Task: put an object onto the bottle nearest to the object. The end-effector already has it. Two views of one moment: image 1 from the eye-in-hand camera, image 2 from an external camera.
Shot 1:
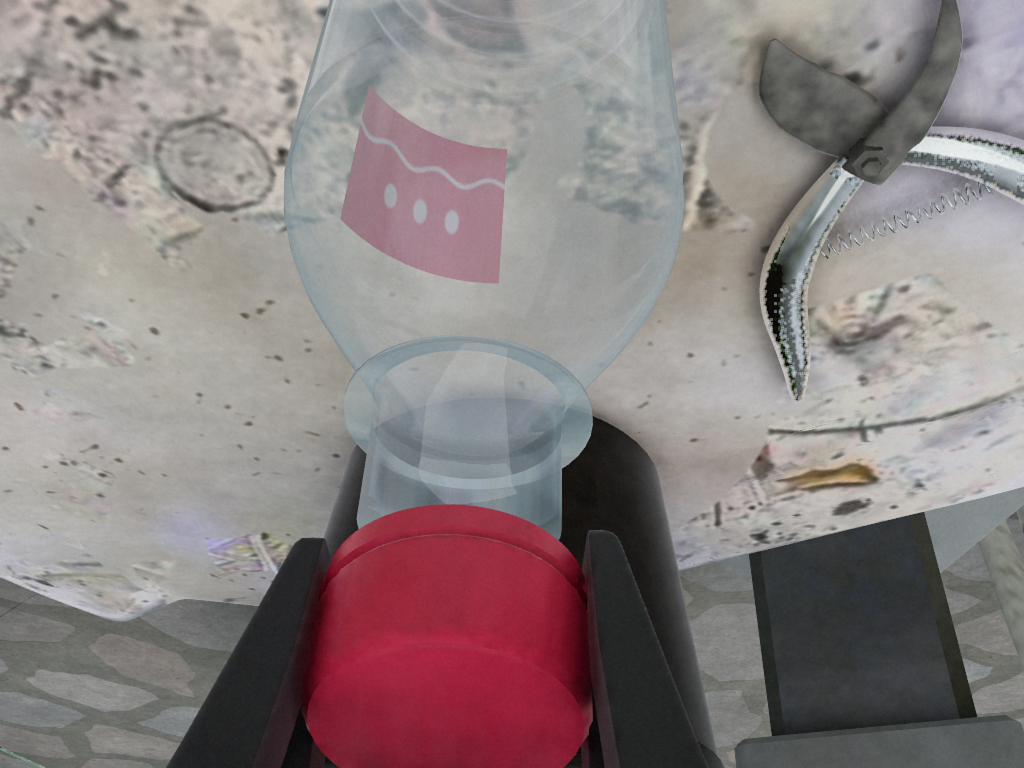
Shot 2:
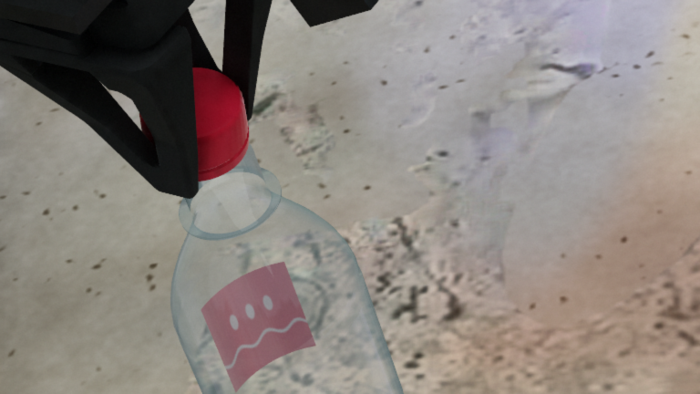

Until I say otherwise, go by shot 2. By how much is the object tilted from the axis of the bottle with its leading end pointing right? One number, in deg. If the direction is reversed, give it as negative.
-9

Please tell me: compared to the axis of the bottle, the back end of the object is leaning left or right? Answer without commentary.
right

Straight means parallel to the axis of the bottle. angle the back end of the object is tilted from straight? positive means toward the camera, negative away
+11°

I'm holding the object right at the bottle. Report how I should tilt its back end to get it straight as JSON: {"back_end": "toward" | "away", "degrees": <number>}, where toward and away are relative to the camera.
{"back_end": "away", "degrees": 11}

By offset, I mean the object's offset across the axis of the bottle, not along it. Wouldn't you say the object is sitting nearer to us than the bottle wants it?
No

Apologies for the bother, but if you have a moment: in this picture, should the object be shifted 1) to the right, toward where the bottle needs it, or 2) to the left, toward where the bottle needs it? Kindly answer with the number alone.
1

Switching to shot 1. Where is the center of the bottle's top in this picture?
(459, 528)

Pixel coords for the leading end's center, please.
(456, 597)

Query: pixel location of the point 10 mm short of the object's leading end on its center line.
(450, 667)

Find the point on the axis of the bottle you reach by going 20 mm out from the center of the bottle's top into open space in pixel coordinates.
(446, 689)

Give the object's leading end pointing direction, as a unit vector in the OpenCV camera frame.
[0.02, -0.62, 0.79]

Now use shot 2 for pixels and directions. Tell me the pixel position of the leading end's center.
(197, 143)

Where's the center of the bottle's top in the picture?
(214, 162)

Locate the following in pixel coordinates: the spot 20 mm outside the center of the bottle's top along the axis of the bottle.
(195, 113)

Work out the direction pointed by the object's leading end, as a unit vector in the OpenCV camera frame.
[0.05, 0.66, 0.75]

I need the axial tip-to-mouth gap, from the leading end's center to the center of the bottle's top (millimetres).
7.2

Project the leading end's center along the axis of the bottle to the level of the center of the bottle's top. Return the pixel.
(204, 160)

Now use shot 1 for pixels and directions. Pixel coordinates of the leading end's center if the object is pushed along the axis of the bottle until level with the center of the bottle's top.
(460, 544)

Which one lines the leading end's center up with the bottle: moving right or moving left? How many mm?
0.3 mm left

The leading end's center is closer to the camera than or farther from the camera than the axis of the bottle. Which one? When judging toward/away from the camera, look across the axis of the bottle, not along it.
farther

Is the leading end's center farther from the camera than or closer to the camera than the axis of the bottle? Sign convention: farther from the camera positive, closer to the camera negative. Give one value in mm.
4.0
